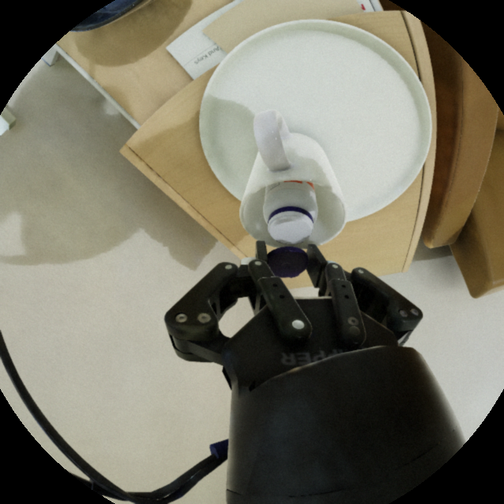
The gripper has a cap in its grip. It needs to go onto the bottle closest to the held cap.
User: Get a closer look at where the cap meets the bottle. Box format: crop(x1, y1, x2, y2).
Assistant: crop(220, 200, 320, 300)
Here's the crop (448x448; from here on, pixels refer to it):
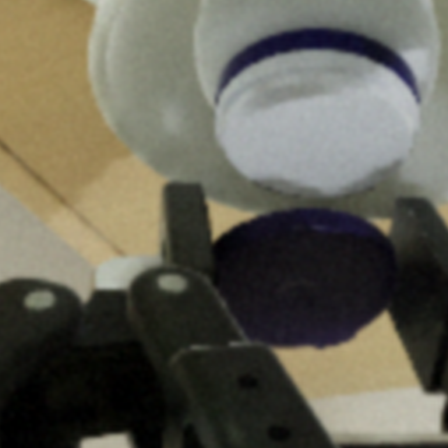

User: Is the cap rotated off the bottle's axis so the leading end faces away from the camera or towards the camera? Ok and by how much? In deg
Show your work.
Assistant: Leading end at (298, 276)
10 mm back along its center line: (303, 320)
If it were straight, that would be at (296, 324)
The difference has a component of 3.6 px towards the camera
At about 2.33 px/mm, that's 3.6 / 2.33 = 1.5 mm
Its rear end leans asin(1.5 / 10) = 9° that way, so its leading end points away from the camera
=> away, 9 degrees

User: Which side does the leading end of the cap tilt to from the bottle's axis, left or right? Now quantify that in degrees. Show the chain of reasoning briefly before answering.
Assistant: Leading end at (298, 276)
10 mm back along its center line: (303, 320)
If it were straight, that would be at (296, 324)
The difference has a component of 6.2 px right
At about 5.42 px/mm, that's 6.2 / 5.42 = 1.1 mm
Its rear end leans asin(1.1 / 10) = 6° that way, so its leading end points left
=> left, 6 degrees

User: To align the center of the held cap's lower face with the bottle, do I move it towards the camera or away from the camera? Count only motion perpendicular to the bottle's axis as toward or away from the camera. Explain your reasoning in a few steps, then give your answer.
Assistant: Leading end at (298, 276), bottle at (317, 145)
Gap along the axis ≈ 17.6 mm
Pushed straight on, it lands at (299, 198)
Its miss has a component of 53.5 px away from the camera
Scale that way ≈ 3.0 px/mm
Offset = 53.5 / 3.0 = 17.8 mm
=> towards
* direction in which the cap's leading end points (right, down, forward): [0.02, -0.76, 0.65]
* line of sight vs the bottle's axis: 53 degrees
